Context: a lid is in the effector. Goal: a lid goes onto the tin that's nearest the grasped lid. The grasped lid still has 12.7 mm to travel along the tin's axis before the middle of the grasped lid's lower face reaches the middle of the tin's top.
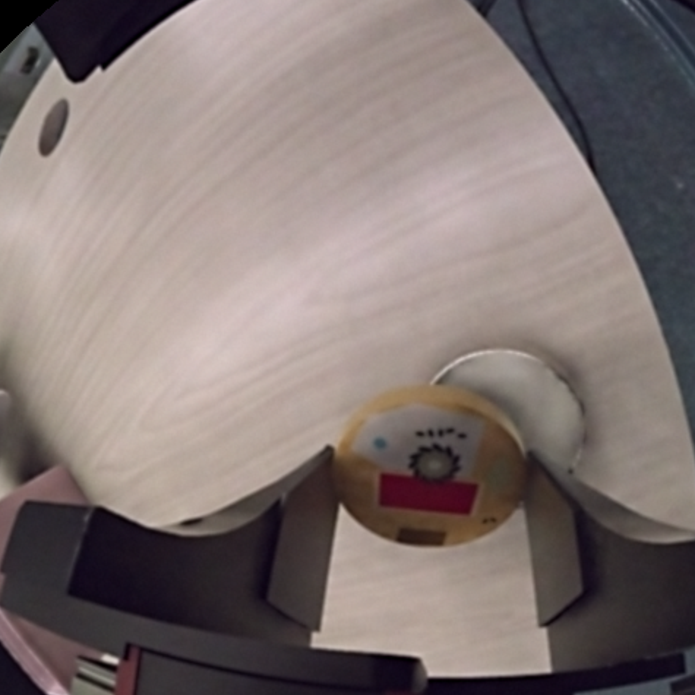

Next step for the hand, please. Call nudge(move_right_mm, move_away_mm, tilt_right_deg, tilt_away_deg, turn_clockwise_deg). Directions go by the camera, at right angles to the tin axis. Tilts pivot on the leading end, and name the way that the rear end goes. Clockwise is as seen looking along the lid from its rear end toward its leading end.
nudge(22.0, -14.4, -11, -12, 0)
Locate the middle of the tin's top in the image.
(499, 436)
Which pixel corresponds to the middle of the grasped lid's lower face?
(429, 469)
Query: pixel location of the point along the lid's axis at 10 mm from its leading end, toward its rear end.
(429, 487)
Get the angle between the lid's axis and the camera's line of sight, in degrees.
40
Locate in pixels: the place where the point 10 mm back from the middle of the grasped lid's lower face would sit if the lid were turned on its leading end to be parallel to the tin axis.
(424, 481)
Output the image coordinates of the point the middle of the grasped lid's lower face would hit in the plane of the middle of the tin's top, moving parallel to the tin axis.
(435, 455)
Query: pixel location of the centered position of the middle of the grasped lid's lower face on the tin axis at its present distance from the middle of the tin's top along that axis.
(498, 449)
